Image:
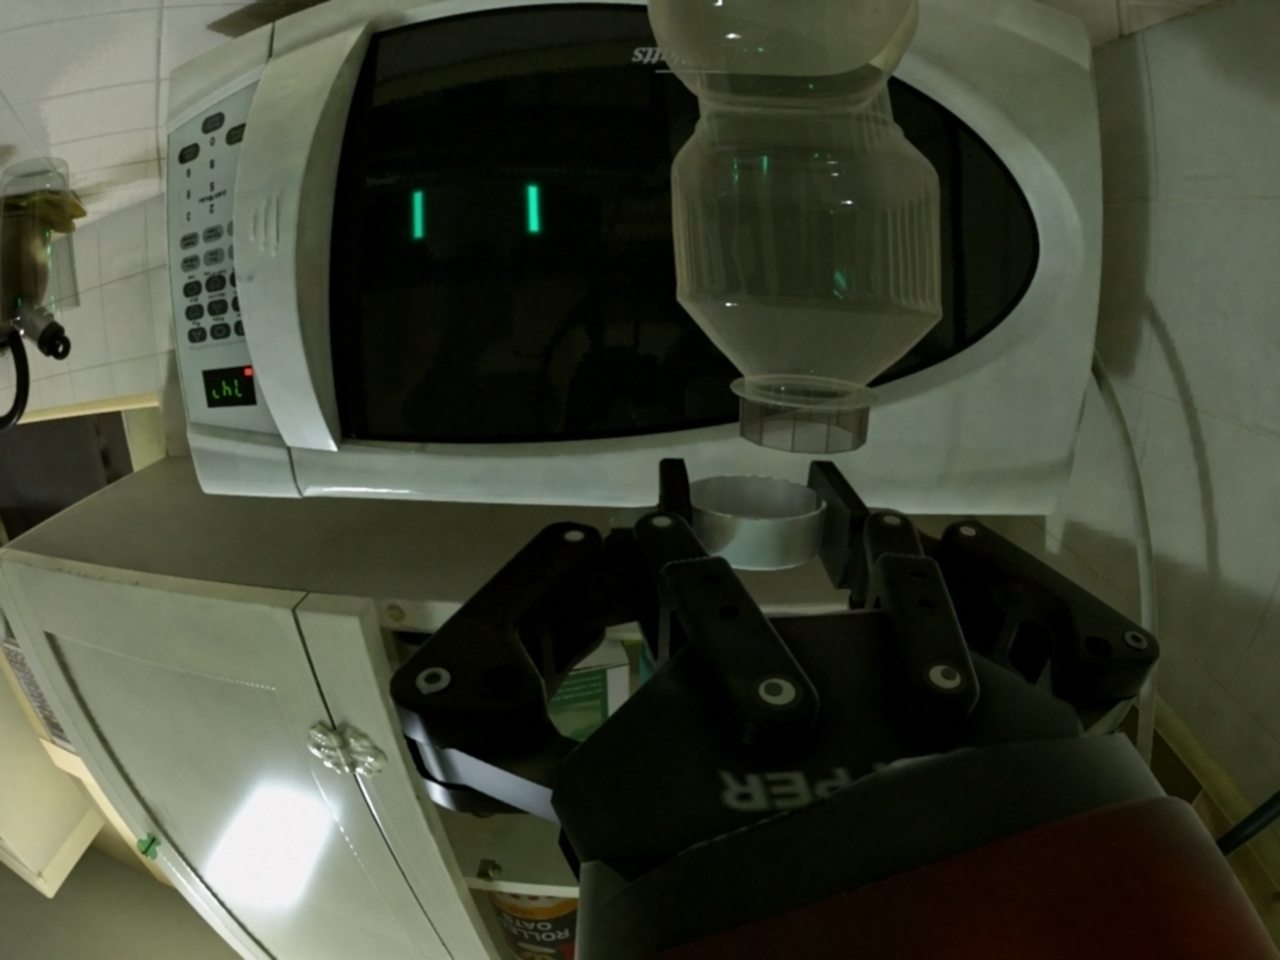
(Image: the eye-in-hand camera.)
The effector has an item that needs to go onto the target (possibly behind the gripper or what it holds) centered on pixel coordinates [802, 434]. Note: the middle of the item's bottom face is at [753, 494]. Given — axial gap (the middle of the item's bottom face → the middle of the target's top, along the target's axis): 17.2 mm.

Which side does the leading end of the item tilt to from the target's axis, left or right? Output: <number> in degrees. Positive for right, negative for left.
0.2

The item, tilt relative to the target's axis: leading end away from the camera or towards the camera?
Away

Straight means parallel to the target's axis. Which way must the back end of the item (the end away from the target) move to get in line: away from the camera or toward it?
Away from the camera
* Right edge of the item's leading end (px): [826, 501]
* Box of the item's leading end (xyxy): [680, 474, 826, 520]
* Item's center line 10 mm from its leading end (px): [751, 528]
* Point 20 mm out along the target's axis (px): [795, 504]
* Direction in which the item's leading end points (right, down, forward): [0.01, -0.96, -0.28]
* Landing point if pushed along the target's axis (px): [757, 433]
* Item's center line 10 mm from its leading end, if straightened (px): [751, 527]
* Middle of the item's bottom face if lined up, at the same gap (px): [796, 495]
